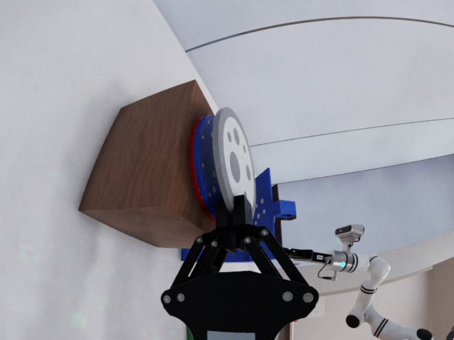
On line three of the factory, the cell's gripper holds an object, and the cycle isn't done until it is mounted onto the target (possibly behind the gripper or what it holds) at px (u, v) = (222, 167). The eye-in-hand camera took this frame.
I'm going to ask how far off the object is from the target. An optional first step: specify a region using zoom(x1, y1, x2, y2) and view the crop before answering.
zoom(50, 60, 310, 320)
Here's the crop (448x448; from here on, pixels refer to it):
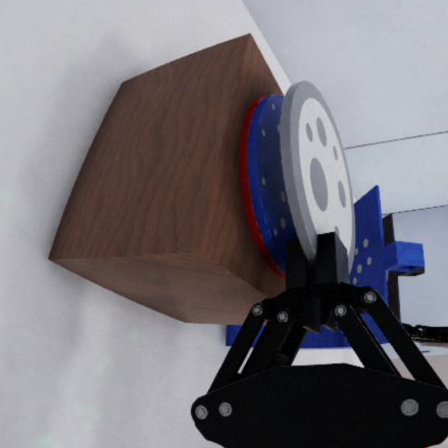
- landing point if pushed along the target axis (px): (290, 187)
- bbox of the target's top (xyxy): [256, 95, 323, 278]
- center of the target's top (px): (297, 185)
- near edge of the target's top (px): (259, 191)
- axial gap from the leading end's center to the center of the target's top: 15.5 mm

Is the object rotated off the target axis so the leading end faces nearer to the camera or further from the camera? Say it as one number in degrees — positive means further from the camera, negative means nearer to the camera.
1
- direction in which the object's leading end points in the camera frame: [-0.93, 0.17, 0.32]
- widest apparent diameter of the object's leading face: 204 px
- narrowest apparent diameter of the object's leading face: 59 px
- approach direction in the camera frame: [-0.94, 0.14, 0.30]

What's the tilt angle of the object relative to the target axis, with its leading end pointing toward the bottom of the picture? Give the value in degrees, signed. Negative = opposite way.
1

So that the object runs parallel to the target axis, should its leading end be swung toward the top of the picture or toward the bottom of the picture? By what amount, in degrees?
1 degree up
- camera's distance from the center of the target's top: 17.7 cm

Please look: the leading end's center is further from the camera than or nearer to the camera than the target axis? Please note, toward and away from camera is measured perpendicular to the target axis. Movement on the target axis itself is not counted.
nearer
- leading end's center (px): (322, 182)
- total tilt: 2 degrees
